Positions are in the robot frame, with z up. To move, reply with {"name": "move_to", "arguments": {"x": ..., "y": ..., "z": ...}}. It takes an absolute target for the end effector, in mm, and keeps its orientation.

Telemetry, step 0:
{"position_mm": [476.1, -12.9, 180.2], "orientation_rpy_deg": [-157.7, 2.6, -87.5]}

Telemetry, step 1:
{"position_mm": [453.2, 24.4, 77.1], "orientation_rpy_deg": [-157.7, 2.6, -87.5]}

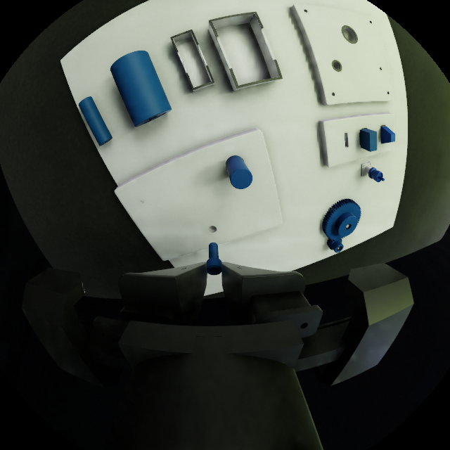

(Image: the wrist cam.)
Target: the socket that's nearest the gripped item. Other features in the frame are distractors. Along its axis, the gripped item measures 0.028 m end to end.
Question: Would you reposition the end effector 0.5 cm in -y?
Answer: {"name": "move_to", "arguments": {"x": 453.2, "y": 19.4, "z": 77.1}}
